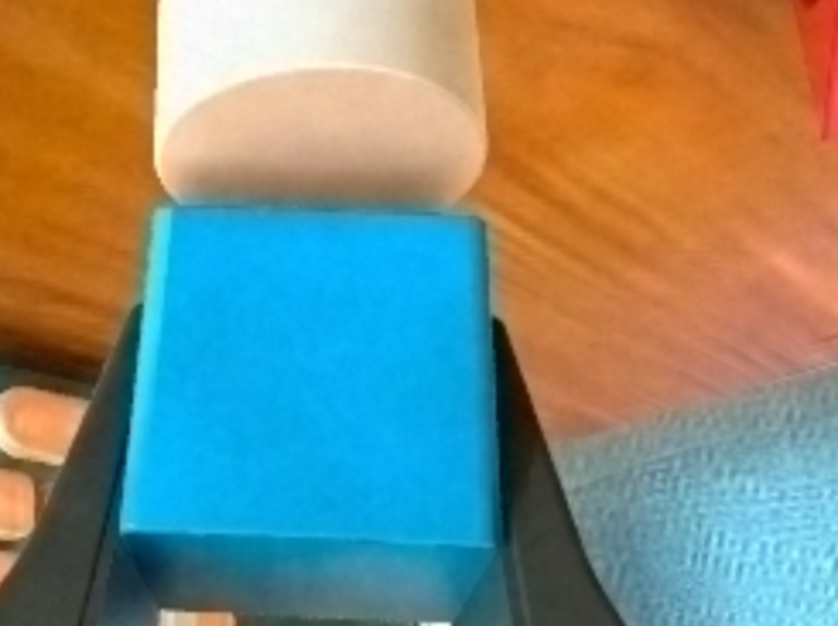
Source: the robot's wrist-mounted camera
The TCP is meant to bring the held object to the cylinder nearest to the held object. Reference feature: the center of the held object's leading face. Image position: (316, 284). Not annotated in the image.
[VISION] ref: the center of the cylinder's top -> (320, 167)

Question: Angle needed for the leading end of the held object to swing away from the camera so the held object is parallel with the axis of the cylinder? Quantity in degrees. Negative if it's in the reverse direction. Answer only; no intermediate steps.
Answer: -1
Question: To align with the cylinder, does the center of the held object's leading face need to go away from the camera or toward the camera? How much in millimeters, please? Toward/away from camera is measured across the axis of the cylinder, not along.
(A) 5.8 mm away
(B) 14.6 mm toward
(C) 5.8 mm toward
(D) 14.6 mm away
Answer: B
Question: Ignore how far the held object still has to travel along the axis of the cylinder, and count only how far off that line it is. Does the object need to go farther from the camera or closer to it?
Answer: Closer to the camera, by 14.6 mm.
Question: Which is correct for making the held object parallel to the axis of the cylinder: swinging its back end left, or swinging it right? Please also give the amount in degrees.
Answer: Right, 3 degrees
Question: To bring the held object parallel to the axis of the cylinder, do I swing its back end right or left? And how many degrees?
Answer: Right, 3 degrees
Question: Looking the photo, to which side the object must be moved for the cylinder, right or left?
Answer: Right
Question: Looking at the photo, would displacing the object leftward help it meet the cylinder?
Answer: No
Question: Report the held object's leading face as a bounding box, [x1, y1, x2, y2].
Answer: [150, 200, 491, 352]
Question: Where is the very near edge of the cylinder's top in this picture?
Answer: (318, 66)
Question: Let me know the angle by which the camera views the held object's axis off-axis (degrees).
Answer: 63 degrees
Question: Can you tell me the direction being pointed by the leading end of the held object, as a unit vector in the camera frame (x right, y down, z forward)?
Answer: [0.04, -0.91, 0.40]
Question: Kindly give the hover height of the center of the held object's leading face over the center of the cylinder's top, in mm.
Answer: 3.9 mm
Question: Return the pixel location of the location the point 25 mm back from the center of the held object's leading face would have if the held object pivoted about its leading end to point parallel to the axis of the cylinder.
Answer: (323, 539)
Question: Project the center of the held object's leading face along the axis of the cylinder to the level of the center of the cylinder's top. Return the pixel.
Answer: (315, 248)
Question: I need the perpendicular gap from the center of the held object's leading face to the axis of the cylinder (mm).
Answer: 14.6 mm
